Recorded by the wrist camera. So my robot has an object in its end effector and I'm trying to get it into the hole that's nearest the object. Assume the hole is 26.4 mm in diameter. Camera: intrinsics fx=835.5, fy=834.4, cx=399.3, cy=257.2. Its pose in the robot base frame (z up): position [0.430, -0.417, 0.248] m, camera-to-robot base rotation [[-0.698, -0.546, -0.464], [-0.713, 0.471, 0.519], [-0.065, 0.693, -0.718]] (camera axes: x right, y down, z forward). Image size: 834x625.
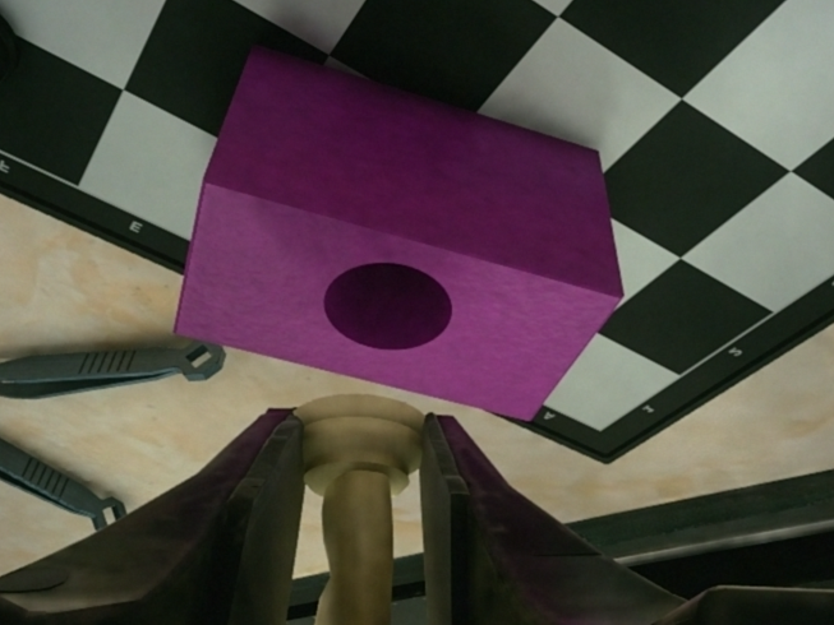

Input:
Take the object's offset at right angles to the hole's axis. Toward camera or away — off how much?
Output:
2.1 mm toward the camera.

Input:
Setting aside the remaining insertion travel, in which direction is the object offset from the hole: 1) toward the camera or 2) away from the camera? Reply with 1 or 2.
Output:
1

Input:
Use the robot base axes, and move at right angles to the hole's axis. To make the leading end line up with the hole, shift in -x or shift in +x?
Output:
-x

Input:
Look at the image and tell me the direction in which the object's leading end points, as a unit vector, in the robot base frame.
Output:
[0.18, -0.10, -0.98]

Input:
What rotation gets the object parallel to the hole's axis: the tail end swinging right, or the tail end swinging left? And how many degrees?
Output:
4° left

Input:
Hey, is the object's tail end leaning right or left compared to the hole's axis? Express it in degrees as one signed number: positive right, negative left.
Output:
4

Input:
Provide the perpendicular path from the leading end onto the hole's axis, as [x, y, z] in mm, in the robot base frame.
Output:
[-3.7, -0.4, 0.0]

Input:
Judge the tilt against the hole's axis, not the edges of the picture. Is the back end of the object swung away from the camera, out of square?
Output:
Yes

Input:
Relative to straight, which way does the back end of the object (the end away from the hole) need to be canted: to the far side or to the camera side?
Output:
Camera side
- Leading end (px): [359, 422]
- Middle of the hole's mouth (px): [387, 308]
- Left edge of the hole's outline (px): [323, 301]
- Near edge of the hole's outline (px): [393, 263]
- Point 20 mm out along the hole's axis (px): [379, 387]
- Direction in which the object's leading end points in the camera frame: [0.01, -0.82, 0.57]
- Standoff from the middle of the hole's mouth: 29.9 mm
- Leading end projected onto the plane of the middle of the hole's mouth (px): [373, 300]
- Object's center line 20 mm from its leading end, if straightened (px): [346, 527]
